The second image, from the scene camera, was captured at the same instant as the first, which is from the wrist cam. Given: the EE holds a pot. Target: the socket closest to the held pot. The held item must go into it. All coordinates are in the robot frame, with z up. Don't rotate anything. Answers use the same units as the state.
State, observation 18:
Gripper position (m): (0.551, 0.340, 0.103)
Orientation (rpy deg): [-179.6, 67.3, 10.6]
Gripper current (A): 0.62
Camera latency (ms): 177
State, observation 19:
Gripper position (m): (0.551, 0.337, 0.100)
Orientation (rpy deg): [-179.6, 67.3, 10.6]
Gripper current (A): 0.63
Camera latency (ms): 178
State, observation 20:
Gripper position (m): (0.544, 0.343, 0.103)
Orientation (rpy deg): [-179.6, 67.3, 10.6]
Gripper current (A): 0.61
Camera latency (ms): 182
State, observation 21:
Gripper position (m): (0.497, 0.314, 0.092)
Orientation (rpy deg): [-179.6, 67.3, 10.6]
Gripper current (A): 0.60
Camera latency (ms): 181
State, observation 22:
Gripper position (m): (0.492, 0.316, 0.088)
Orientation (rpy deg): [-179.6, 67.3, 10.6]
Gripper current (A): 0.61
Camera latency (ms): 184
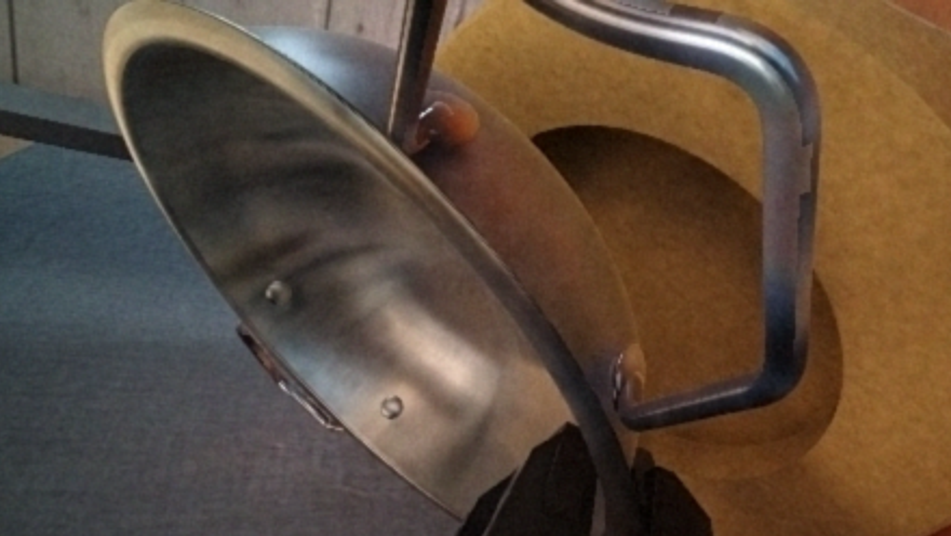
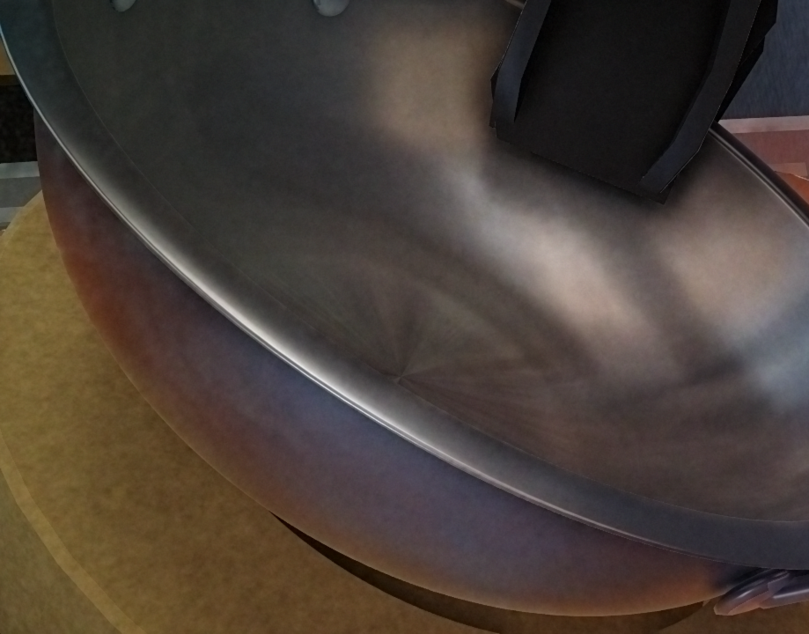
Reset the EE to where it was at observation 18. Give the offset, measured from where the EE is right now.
(0.059, 0.024, 0.015)
